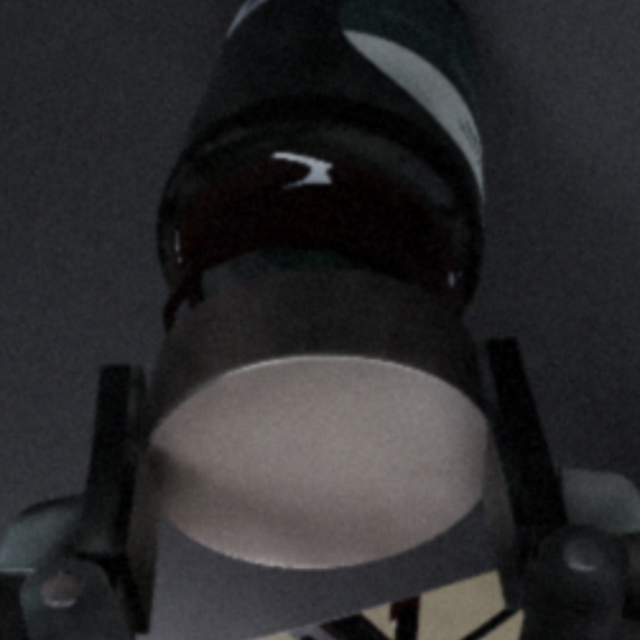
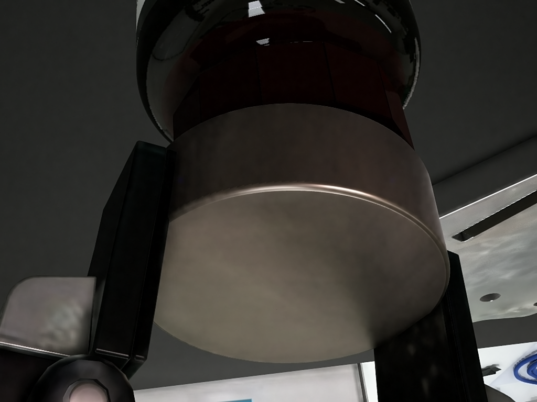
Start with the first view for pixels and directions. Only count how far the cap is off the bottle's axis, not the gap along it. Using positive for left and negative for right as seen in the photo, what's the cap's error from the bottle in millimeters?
-3.8 mm
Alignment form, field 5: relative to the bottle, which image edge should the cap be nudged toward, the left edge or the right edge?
Left edge
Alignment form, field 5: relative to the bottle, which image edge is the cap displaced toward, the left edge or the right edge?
Right edge
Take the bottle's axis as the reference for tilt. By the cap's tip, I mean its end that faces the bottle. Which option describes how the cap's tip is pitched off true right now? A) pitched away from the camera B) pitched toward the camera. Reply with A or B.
B
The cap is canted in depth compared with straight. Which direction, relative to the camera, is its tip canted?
Toward the camera
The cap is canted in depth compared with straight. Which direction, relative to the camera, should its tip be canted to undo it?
Away from the camera
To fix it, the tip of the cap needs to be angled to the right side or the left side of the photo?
It needs to be angled to the right side.
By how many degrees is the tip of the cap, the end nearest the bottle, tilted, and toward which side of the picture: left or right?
9° to the left
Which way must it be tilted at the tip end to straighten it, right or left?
right
